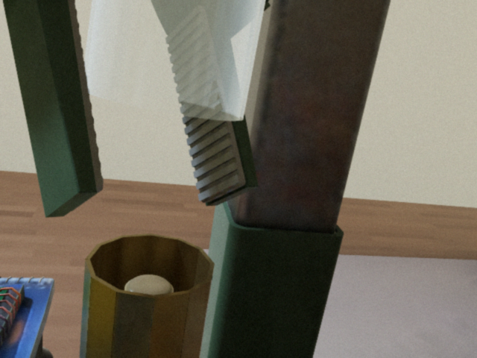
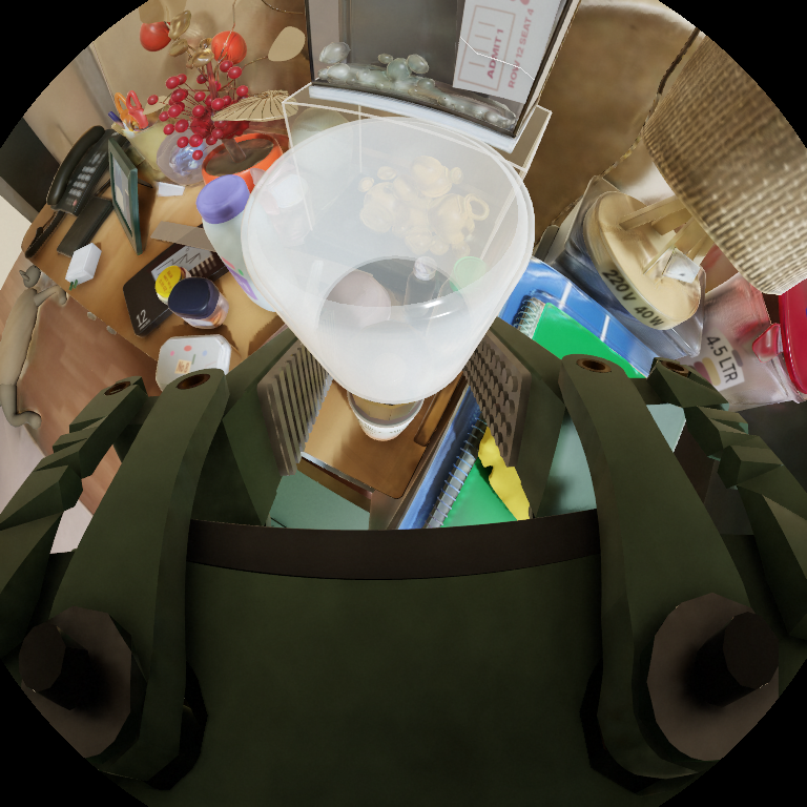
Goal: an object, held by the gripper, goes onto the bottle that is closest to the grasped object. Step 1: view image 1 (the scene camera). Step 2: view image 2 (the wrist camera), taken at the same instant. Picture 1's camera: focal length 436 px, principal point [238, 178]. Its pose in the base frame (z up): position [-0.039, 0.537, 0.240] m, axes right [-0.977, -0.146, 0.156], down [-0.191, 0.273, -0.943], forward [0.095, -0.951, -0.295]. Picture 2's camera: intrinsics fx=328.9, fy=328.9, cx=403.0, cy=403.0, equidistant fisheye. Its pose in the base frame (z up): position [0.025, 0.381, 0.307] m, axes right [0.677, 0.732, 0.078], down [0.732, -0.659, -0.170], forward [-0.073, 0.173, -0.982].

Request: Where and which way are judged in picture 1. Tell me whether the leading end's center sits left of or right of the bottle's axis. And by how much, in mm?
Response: left, 1.3 mm
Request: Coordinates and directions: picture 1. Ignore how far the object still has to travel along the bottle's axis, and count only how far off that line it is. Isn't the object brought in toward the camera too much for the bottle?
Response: No
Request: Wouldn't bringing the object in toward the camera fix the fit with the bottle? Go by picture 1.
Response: Yes
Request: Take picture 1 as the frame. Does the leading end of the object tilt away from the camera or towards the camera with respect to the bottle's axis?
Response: towards
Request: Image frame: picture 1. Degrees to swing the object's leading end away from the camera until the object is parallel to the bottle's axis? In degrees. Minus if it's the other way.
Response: 3.8
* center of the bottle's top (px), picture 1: [152, 261]
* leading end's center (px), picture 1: [164, 104]
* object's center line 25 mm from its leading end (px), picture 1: [178, 16]
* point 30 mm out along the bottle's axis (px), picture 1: [161, 173]
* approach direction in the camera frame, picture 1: [-0.16, 0.94, 0.29]
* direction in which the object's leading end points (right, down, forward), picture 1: [-0.20, 0.95, 0.22]
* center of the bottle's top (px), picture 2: [389, 362]
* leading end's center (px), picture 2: [394, 323]
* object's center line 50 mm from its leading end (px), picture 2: [386, 205]
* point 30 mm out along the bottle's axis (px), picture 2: [392, 337]
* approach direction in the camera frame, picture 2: [-0.08, 0.17, 0.98]
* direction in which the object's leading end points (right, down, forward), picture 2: [0.00, 0.14, 0.99]
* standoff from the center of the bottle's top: 50.4 mm
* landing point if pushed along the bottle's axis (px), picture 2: [388, 370]
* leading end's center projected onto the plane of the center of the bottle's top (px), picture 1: [148, 256]
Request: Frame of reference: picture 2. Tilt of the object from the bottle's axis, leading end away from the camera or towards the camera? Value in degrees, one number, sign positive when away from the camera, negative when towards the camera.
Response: 2.2
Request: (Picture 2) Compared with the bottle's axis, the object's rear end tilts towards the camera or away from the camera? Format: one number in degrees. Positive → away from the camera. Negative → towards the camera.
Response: -2.2
